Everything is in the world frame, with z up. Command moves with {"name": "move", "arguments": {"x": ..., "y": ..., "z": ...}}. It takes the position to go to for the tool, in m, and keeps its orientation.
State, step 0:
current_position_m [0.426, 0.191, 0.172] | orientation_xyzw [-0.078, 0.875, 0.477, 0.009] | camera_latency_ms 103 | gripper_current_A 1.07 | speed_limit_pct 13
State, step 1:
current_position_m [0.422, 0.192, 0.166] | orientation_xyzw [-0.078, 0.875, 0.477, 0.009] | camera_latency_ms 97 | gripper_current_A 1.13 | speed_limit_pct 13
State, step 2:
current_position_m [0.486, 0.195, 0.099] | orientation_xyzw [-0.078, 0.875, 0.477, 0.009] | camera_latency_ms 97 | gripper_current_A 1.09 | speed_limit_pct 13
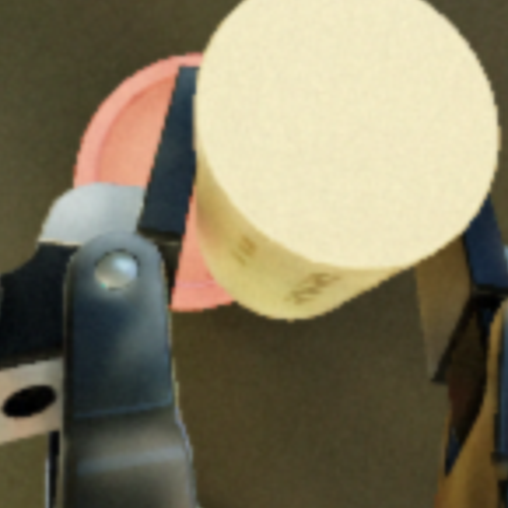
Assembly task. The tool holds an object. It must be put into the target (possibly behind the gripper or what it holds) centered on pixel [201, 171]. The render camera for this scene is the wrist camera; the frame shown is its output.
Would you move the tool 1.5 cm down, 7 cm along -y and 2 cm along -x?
{"name": "move", "arguments": {"x": 0.466, "y": 0.125, "z": 0.084}}
